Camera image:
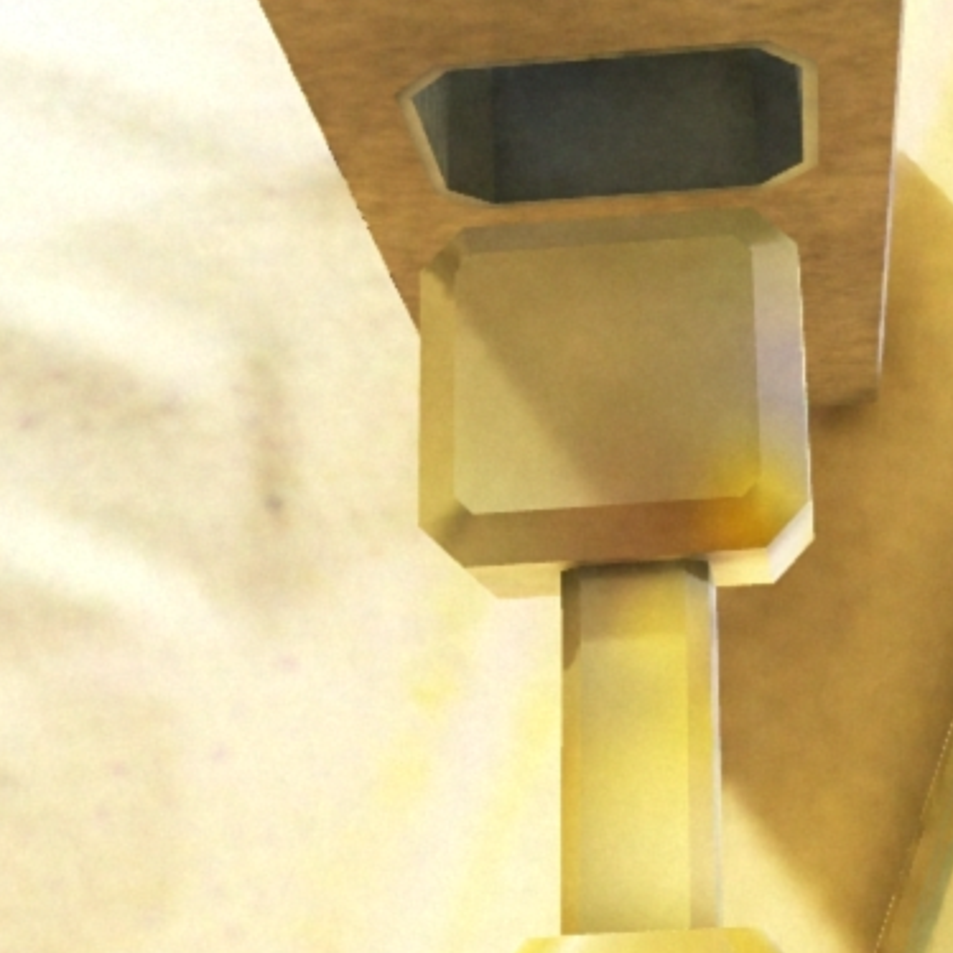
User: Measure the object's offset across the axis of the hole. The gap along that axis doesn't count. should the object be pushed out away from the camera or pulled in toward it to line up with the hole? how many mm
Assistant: pulled in toward the camera, 3.1 mm
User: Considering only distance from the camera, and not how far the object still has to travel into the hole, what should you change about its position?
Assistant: Move it closer to the camera
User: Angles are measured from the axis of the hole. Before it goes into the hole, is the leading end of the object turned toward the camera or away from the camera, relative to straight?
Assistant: toward
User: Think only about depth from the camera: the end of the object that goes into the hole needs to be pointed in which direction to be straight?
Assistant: Away from the camera
